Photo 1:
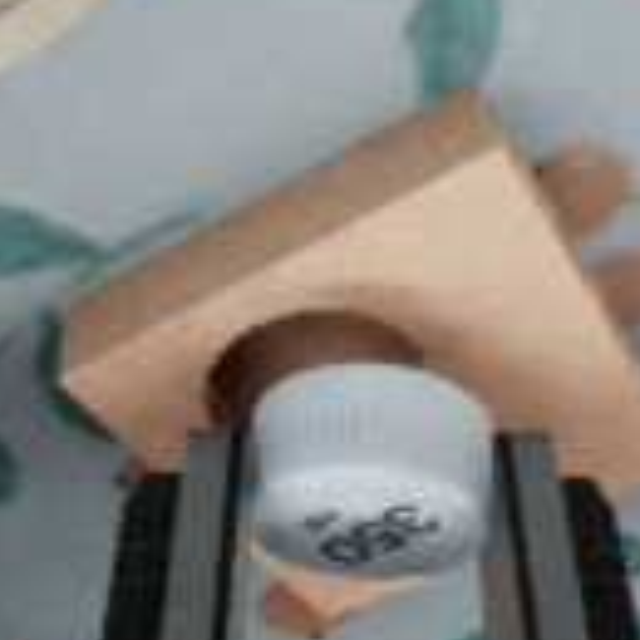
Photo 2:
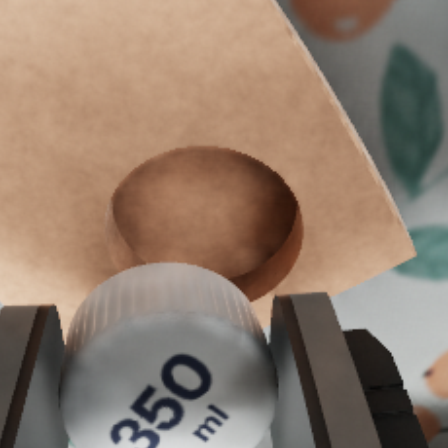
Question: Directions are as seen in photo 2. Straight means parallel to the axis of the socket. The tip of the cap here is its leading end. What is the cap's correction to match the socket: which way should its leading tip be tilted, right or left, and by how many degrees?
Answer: Right, 7.2 degrees

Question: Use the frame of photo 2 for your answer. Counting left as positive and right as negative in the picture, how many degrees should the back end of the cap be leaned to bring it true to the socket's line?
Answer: 7.2°

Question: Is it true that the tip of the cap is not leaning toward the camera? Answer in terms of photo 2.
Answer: Yes

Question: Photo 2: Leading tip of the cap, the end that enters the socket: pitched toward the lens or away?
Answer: Away

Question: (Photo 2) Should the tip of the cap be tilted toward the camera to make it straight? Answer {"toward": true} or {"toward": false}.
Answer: {"toward": true}

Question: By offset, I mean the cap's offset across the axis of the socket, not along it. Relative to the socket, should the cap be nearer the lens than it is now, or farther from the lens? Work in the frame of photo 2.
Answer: Nearer

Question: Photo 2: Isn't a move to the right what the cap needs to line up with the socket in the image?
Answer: Yes
